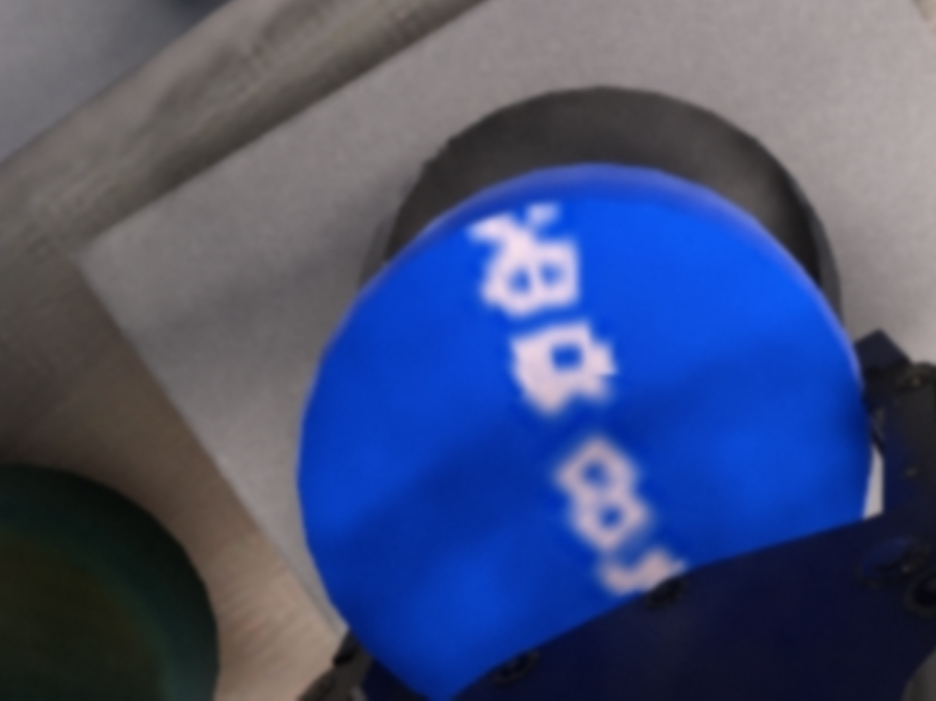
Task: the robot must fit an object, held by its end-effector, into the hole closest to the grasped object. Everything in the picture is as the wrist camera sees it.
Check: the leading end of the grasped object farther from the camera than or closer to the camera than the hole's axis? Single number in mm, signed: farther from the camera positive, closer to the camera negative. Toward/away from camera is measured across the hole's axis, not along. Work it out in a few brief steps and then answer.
Leading end at (595, 404), hole at (602, 330)
Gap along the axis ≈ 11.6 mm
Pushed straight in, it lands at (596, 380)
Its miss has a component of 49.9 px farther from the camera
Scale that way ≈ 6.13 px/mm
Offset = 49.9 / 6.13 = 8.1 mm
Answer: 8.1
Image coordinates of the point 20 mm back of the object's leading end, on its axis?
(592, 461)
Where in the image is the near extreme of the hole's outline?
(615, 86)
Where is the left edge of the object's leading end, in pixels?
(341, 397)
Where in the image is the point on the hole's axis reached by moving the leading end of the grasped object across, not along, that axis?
(601, 351)
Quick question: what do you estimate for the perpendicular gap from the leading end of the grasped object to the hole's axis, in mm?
8.2
